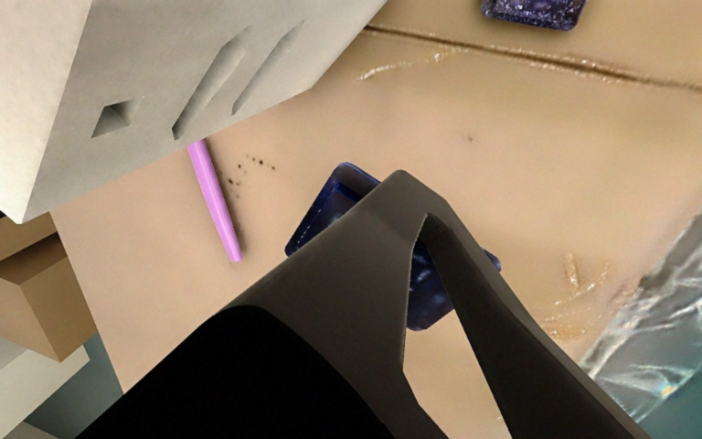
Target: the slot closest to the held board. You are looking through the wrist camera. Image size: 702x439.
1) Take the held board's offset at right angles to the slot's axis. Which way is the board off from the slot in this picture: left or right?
left

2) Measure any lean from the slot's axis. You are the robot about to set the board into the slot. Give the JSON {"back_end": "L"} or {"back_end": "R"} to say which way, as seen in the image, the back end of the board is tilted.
{"back_end": "R"}

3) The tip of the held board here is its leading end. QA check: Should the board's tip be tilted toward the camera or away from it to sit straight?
The tip should be tilted 4° toward the camera.

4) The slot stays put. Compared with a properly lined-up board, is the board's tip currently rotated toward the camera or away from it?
The tip is rotated 4° away from the camera.

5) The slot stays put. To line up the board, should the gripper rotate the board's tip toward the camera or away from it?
Rotate the tip 4° toward the camera.
